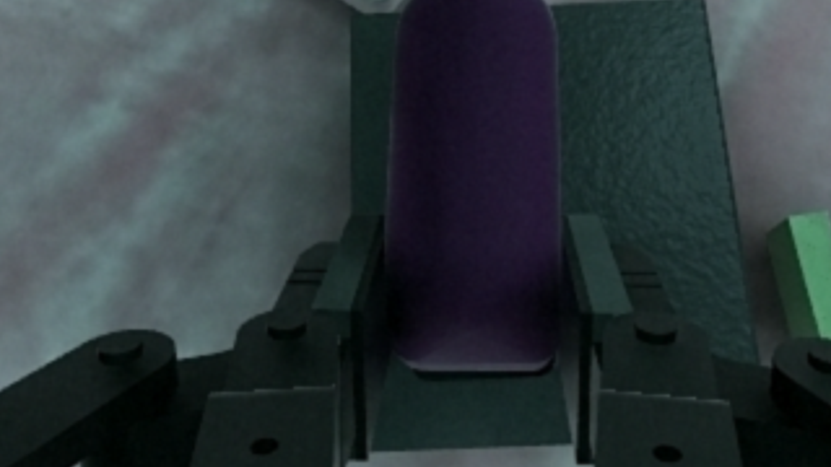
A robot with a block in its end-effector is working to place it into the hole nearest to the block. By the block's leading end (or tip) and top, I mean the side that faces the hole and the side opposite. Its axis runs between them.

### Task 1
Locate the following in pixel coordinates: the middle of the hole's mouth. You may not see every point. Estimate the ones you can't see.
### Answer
[476, 214]

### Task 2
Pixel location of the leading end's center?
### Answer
[476, 191]

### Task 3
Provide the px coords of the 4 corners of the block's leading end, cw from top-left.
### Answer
[407, 34], [547, 34], [555, 372], [396, 369]

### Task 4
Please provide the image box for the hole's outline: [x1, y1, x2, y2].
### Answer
[400, 64, 562, 382]

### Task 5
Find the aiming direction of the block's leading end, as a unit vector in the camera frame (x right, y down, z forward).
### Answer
[0.05, 0.35, 0.94]

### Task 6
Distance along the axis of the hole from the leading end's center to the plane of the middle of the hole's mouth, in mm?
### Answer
Hard to tell when looking along the axis: probably 20 to 41 mm. A side view would settle it.

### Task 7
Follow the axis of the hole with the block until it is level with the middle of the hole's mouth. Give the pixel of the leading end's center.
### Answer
[476, 222]

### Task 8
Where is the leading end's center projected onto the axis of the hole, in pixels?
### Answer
[476, 182]

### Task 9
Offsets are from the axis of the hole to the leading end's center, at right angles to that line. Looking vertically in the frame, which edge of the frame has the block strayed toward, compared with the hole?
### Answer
The bottom edge

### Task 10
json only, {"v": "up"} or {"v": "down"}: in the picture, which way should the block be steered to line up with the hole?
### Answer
{"v": "up"}

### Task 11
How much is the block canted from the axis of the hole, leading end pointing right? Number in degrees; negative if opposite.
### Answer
1

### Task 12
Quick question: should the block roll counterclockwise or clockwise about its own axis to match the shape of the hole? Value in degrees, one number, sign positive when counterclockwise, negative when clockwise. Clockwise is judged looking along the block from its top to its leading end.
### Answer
3

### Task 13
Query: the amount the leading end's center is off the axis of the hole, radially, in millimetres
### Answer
1.8 mm
